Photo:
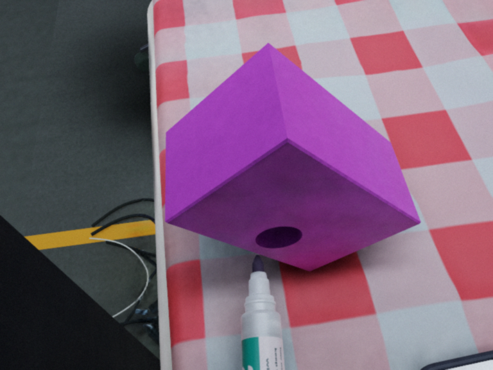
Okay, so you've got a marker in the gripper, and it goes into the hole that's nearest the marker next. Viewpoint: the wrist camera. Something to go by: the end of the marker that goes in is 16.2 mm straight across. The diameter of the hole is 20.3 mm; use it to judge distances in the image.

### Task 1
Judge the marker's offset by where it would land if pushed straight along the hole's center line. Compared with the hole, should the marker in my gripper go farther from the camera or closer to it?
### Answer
It should go closer to the camera.
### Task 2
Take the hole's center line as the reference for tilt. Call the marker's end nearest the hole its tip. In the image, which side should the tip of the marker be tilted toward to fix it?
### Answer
Left
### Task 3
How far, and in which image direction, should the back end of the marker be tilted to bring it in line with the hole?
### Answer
4° to the right
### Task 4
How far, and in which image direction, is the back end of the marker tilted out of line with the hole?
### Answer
4° to the left
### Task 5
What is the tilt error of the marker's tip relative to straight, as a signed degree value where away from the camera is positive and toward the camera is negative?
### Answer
-2°
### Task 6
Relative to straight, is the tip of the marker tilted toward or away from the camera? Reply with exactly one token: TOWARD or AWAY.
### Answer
TOWARD
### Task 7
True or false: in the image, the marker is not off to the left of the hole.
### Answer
False
